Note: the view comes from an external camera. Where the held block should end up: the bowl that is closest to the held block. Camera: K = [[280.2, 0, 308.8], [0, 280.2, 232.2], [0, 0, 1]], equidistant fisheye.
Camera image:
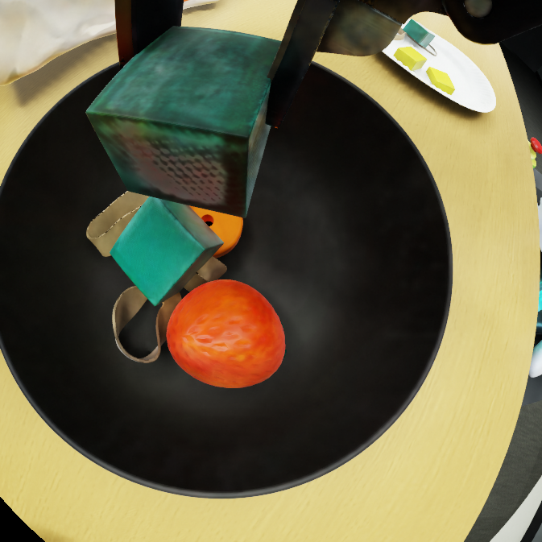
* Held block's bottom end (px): (203, 150)
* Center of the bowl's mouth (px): (217, 191)
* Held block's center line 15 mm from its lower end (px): (200, 112)
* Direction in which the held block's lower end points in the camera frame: [-0.24, 0.41, 0.88]
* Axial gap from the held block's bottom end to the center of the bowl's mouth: 0.49 cm
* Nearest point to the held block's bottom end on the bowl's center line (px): (217, 183)
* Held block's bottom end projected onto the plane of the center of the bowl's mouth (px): (204, 159)
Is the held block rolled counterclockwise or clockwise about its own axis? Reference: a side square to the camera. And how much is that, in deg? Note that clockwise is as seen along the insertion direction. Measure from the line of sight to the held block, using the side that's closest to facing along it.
Clockwise, 24 degrees
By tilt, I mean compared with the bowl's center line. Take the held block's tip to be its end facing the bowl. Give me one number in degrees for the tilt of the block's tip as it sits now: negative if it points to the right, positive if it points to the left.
-2°
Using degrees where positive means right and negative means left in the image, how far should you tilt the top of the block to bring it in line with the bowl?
2°
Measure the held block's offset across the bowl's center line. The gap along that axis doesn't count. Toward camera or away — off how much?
11.8 mm away from the camera.
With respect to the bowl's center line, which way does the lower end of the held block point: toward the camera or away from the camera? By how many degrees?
Toward, 3 degrees
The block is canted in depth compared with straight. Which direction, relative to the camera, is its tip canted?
Toward the camera
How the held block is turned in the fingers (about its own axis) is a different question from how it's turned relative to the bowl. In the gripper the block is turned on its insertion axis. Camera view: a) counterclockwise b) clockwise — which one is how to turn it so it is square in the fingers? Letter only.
b
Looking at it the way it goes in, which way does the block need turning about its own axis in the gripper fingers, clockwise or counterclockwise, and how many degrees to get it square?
5° clockwise
